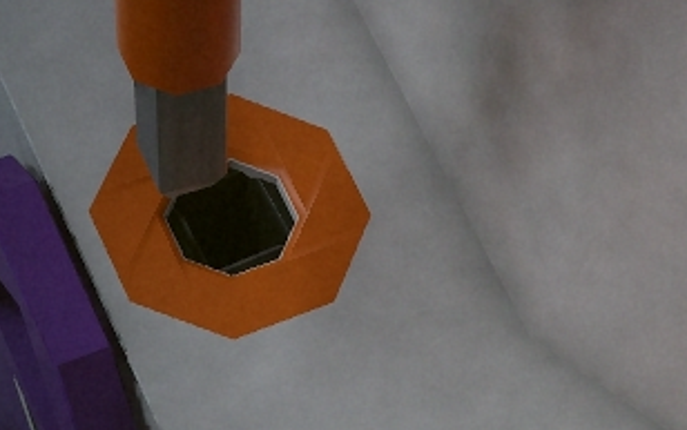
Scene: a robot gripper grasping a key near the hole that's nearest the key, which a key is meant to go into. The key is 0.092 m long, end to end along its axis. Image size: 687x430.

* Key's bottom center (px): (182, 174)
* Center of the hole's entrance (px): (232, 213)
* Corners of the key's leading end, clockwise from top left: (143, 160), (199, 145), (220, 188), (164, 204)
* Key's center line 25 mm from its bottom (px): (178, 32)
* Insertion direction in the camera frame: [-0.24, 0.46, 0.86]
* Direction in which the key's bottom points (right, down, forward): [-0.18, 0.60, 0.78]
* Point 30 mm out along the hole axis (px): (245, 92)
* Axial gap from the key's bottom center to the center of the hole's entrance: 18.2 mm
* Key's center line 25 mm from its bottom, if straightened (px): (189, 64)
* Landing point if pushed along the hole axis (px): (177, 243)
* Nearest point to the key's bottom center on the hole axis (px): (240, 143)

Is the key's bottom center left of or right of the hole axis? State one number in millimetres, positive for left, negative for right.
6.3

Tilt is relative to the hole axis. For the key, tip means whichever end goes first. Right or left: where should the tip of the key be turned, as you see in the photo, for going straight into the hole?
left

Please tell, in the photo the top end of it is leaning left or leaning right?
left

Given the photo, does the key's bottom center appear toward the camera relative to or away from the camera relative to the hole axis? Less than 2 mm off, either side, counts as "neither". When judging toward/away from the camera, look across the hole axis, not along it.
Toward

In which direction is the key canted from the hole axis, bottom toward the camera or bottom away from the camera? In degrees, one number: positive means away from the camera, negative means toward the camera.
-9.1

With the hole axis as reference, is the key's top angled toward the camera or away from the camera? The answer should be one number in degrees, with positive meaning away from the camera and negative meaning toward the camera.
9.1
